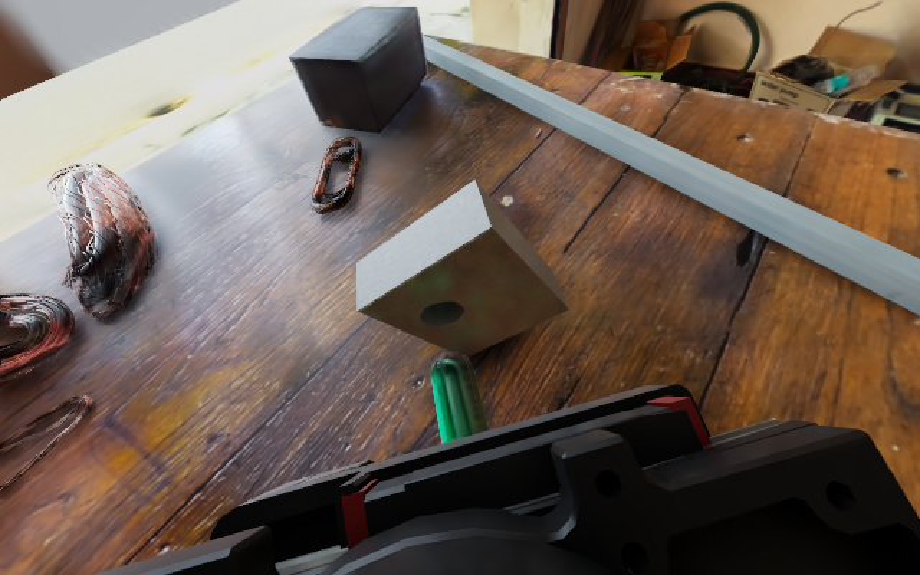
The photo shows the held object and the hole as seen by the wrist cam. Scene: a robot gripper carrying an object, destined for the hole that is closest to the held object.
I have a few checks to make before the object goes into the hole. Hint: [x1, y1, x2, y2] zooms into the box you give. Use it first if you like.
[330, 250, 550, 470]
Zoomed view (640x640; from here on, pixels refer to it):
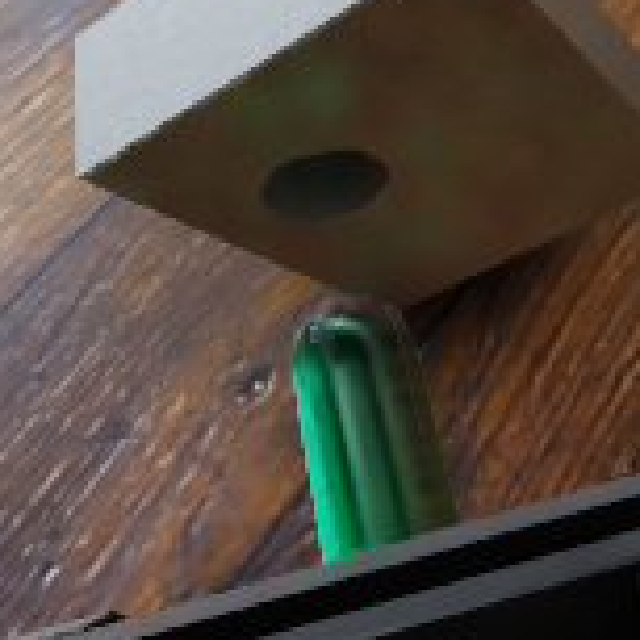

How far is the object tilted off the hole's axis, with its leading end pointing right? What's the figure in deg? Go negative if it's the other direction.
-1

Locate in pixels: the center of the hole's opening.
[325, 186]

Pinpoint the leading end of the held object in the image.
[344, 308]

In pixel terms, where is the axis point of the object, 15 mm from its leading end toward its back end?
[363, 403]

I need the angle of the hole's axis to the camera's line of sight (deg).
59

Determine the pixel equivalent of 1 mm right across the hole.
6.1

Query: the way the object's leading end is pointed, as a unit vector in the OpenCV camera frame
[-0.21, -0.79, 0.58]

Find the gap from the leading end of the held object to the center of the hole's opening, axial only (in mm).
21.8

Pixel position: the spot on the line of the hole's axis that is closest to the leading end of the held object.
[347, 306]

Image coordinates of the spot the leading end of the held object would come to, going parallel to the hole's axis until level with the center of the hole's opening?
[322, 187]

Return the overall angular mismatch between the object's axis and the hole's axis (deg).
1
